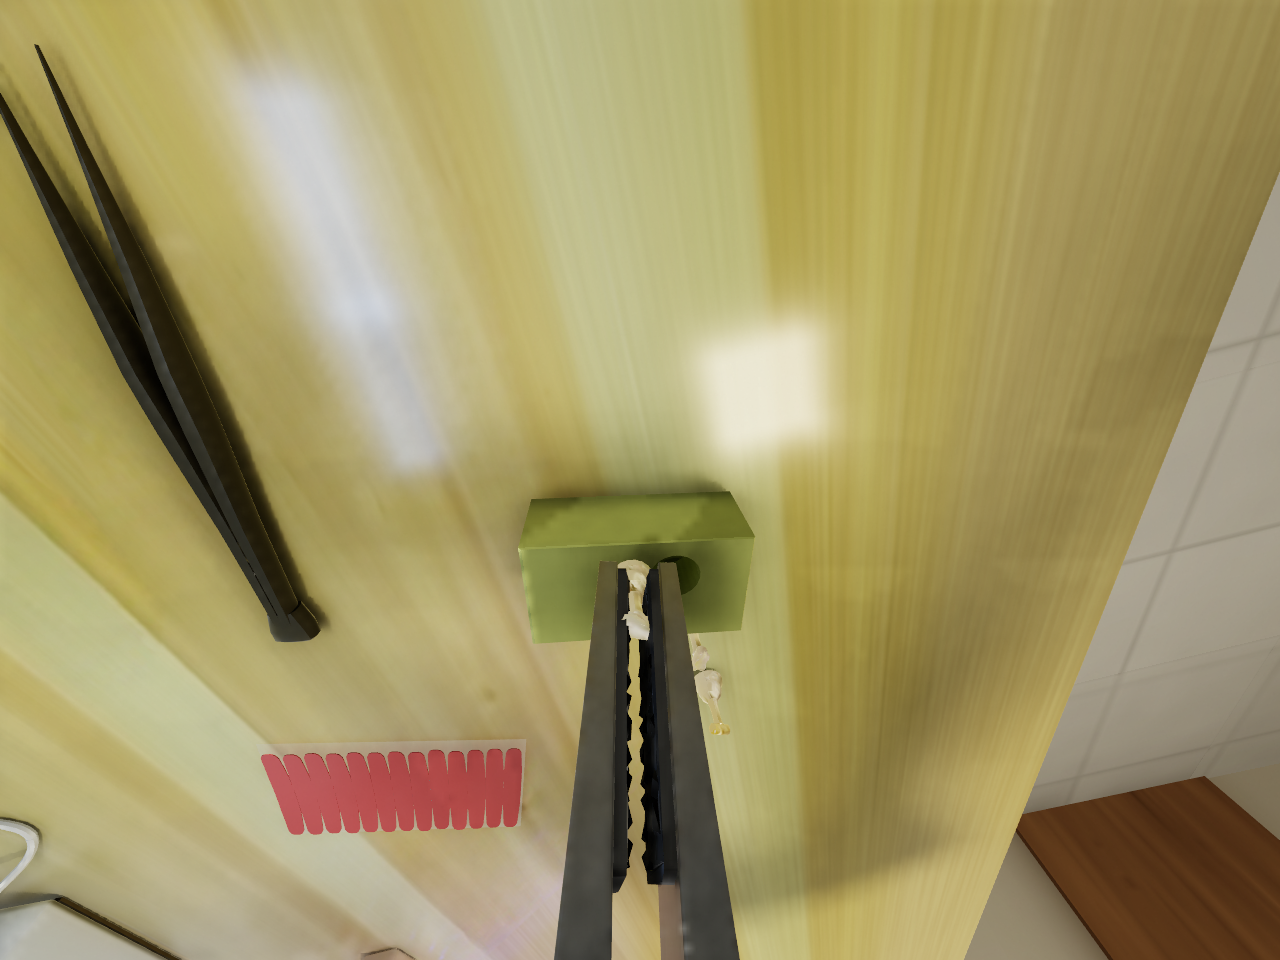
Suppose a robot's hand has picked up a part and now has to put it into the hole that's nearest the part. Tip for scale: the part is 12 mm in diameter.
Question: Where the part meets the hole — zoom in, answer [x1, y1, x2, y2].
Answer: [540, 500, 760, 720]
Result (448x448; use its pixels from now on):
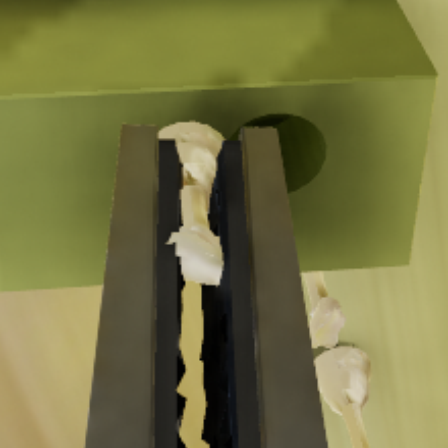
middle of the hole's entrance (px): (274, 155)
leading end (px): (187, 166)
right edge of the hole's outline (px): (326, 146)
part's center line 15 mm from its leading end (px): (194, 223)
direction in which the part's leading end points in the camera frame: [-0.07, -0.19, 0.98]
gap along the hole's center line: 4.1 mm
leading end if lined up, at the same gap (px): (279, 176)
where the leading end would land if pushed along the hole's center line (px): (185, 145)
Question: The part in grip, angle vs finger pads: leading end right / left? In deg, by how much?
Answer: 0 degrees
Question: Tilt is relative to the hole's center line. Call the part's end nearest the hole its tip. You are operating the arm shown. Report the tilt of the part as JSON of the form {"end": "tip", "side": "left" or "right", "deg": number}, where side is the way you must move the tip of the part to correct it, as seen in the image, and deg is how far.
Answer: {"end": "tip", "side": "right", "deg": 2}
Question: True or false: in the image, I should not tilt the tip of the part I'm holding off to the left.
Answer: True
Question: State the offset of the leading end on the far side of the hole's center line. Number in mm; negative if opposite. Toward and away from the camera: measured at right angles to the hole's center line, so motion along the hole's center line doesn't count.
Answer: -4.4
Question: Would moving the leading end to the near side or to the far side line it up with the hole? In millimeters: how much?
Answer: 4.4 mm to the far side
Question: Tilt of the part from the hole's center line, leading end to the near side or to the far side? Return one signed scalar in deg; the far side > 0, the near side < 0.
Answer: +16
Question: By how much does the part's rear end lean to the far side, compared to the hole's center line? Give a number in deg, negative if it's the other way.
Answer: -16
